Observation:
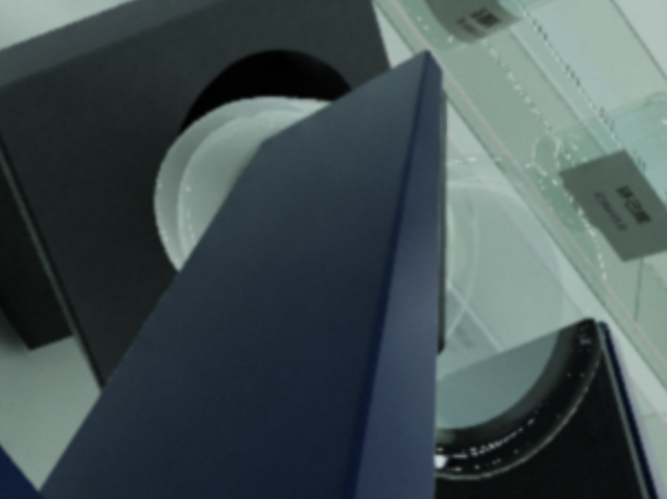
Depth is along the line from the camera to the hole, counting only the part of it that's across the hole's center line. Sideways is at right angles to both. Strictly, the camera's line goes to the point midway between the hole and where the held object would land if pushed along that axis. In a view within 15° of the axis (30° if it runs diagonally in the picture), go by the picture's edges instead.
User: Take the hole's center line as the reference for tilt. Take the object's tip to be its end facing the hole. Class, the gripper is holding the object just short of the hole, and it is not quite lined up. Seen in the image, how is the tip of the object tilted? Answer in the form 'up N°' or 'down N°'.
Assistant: down 3°
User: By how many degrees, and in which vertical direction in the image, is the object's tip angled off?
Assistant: 3° down
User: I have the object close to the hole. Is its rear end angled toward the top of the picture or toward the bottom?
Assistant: Top
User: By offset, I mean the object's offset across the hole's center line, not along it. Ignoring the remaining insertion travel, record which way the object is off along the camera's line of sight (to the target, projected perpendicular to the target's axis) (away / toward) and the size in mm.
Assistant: Toward, 2 mm
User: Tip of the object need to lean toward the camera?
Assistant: Yes
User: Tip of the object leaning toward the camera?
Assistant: No
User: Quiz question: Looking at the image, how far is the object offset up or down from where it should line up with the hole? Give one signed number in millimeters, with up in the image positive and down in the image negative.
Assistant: -11 mm
